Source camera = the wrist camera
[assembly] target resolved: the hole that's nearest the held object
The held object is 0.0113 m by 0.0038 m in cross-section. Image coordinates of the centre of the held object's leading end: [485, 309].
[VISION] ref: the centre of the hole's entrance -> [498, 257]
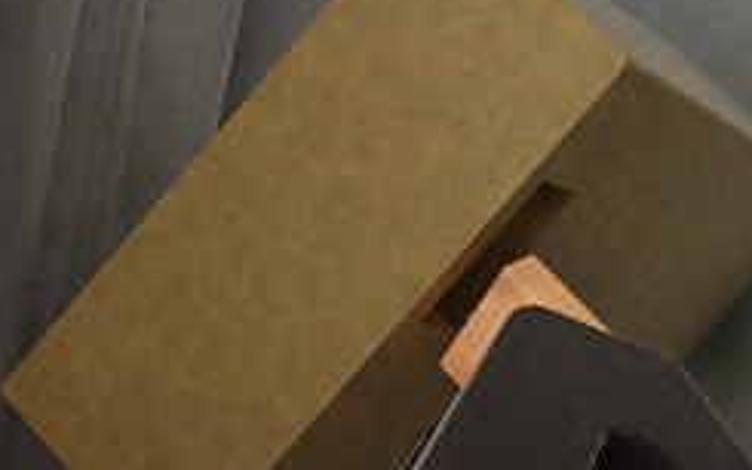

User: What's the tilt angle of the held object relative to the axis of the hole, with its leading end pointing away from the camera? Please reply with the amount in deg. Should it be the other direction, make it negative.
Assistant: -3
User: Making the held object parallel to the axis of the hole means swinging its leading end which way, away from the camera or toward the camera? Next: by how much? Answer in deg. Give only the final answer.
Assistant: Away, 3°
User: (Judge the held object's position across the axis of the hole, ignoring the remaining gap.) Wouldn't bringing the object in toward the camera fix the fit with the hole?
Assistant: No
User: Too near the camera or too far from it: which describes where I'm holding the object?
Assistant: Too near the camera.
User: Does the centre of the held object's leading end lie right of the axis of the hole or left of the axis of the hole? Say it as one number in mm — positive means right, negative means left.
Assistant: -3.7
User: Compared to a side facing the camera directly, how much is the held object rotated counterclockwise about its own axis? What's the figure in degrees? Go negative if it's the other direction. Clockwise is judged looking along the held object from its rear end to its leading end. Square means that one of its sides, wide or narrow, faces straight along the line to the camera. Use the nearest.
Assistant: 36
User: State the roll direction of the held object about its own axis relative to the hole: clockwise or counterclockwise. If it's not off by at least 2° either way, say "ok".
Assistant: Counterclockwise
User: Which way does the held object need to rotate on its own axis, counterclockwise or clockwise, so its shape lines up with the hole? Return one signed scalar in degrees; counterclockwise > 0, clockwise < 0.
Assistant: -24
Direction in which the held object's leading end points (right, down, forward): [-0.69, -0.67, 0.28]
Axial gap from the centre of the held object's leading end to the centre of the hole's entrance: 3.0 mm
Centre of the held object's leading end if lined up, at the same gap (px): [523, 282]
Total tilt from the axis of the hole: 3°
